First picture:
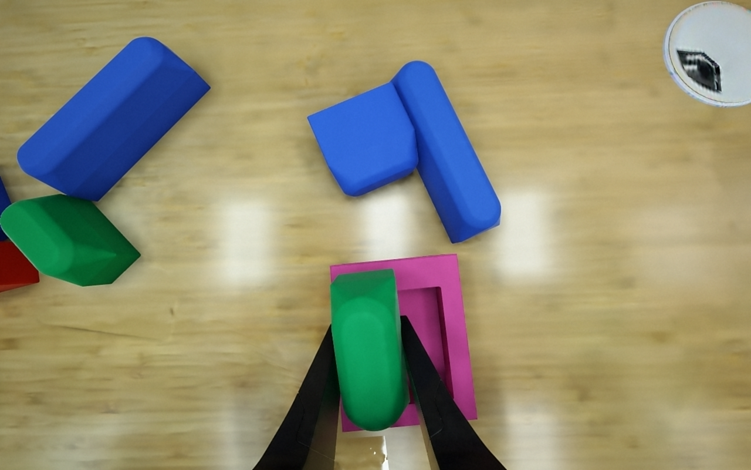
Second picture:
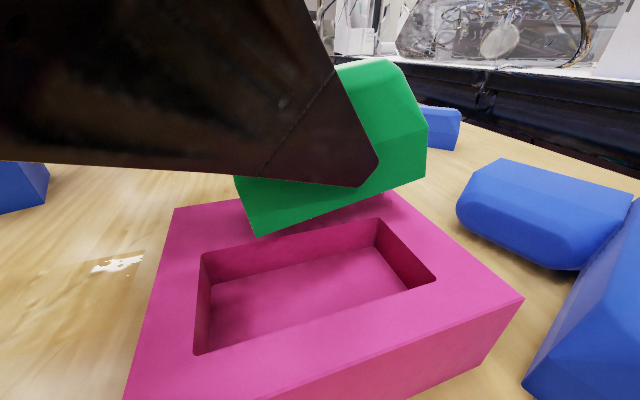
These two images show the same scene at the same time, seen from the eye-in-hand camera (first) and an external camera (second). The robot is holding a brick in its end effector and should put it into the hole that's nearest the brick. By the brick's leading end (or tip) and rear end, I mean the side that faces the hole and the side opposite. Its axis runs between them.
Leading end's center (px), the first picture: [372, 327]
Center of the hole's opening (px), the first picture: [419, 344]
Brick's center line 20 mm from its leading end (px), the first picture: [370, 345]
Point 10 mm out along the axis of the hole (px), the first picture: [422, 350]
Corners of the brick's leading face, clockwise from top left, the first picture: [336, 274], [393, 268], [406, 378], [351, 383]
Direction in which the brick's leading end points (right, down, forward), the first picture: [0.03, -0.08, 1.00]
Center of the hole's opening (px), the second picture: [313, 266]
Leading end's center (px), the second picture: [330, 186]
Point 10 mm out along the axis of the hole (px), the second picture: [313, 241]
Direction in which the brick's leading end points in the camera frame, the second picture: [0.17, 0.83, 0.53]
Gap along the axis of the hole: 11.8 mm
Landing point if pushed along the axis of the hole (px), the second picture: [329, 211]
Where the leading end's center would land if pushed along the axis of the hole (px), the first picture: [372, 321]
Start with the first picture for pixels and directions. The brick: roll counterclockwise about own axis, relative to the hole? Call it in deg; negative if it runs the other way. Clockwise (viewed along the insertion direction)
1.5
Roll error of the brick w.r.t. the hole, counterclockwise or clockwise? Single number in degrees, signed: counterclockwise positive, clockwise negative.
1.5
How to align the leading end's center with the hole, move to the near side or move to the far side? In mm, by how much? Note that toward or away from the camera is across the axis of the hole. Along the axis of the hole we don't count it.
19.7 mm to the far side
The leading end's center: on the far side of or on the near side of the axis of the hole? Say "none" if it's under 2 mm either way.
Near side
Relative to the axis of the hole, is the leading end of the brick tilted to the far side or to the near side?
Near side
